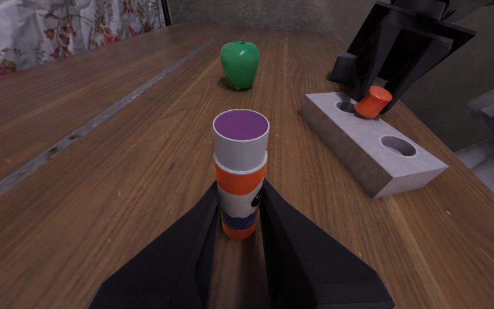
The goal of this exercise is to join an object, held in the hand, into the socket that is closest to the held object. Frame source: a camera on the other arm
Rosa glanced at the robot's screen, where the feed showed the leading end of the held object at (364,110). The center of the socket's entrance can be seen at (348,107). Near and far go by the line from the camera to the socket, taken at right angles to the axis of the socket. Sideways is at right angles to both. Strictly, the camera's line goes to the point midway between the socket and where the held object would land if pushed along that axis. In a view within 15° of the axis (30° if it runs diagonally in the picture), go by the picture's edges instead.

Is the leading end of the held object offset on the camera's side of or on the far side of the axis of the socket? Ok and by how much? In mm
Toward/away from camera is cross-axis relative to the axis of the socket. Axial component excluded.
Hard to tell from this view: probably between 15.0 mm to the camera's side and 2.0 mm to the camera's side. I'd look again from closer, or from another side.
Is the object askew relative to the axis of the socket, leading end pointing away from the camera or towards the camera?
Away
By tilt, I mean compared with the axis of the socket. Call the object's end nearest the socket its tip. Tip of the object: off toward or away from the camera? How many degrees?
Away, 5°
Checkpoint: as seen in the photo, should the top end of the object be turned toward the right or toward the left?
left
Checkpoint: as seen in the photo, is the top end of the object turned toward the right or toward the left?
right
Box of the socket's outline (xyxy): [336, 101, 360, 113]
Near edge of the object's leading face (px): (362,115)
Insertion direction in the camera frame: [-0.05, 0.72, 0.69]
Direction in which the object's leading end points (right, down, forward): [-0.15, 0.57, 0.81]
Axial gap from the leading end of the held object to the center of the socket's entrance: 5.4 mm
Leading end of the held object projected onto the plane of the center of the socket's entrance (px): (362,114)
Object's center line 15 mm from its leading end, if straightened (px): (371,98)
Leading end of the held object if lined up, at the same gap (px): (350,103)
